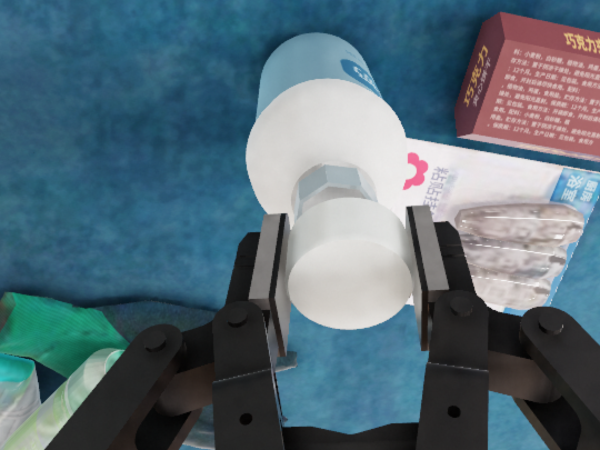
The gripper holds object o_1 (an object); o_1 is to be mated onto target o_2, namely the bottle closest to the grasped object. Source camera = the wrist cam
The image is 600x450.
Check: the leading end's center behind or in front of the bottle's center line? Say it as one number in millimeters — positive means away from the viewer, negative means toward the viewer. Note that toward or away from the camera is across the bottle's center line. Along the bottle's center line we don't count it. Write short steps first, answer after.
Leading end at (348, 246), bottle at (337, 220)
Gap along the axis ≈ 27.4 mm
Pushed straight on, it lands at (339, 201)
Its miss has a component of 18.4 px toward the viewer
Scale that way ≈ 2.49 px/mm
Offset = 18.4 / 2.49 = 7.4 mm
So: -7.4
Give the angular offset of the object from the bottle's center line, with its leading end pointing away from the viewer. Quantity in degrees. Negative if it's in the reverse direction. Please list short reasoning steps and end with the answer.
Leading end at (348, 246)
10 mm back along its center line: (349, 268)
If it were straight, that would be at (351, 265)
The difference has a component of 3.0 px away from the viewer
At about 2.85 px/mm, that's 3.0 / 2.85 = 1.1 mm
Its back end leans asin(1.1 / 10) = 6° that way, so its leading end points toward the viewer
So: -6
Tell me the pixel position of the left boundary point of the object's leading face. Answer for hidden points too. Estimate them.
(288, 252)
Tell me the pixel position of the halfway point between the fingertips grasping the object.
(348, 245)
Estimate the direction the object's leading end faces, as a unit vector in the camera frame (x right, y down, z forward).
[0.00, -0.56, 0.83]
